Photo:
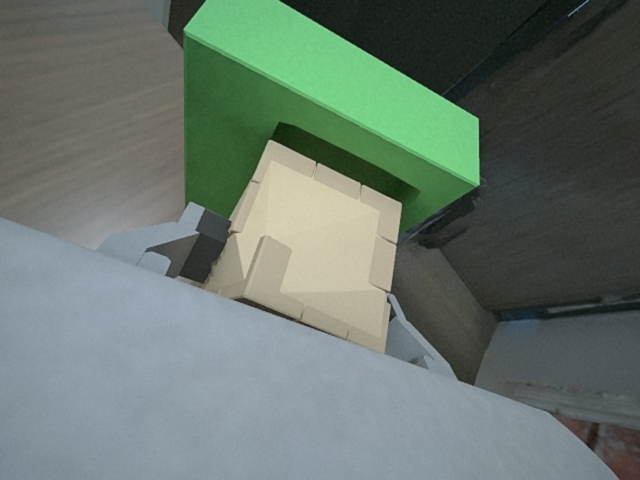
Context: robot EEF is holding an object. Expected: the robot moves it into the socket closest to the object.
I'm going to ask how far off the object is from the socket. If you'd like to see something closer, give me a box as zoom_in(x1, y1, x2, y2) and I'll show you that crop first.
zoom_in(140, 70, 470, 400)
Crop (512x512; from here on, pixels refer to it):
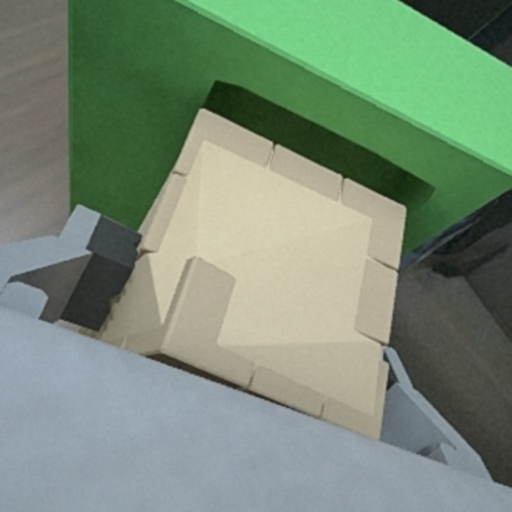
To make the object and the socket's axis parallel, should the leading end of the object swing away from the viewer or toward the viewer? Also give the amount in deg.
0.6 degrees away
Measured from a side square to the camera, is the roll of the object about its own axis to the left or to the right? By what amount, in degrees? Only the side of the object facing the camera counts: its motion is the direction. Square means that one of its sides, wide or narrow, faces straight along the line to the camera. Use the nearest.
13.2 degrees right
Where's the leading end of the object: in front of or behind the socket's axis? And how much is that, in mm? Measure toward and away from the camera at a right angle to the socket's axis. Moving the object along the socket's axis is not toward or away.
4 mm behind
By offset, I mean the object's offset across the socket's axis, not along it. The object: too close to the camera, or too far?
Too far
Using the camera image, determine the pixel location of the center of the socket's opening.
[284, 197]
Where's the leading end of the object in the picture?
[267, 210]
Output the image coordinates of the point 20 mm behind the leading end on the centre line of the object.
[249, 273]
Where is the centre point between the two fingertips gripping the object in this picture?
[239, 302]
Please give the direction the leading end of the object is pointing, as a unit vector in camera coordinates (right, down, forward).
[0.23, -0.86, 0.45]
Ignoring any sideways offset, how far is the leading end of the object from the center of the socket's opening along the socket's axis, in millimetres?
3 mm
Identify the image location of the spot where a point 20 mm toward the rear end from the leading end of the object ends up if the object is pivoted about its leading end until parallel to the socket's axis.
[249, 272]
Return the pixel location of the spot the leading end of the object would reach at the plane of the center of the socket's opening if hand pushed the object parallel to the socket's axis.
[270, 202]
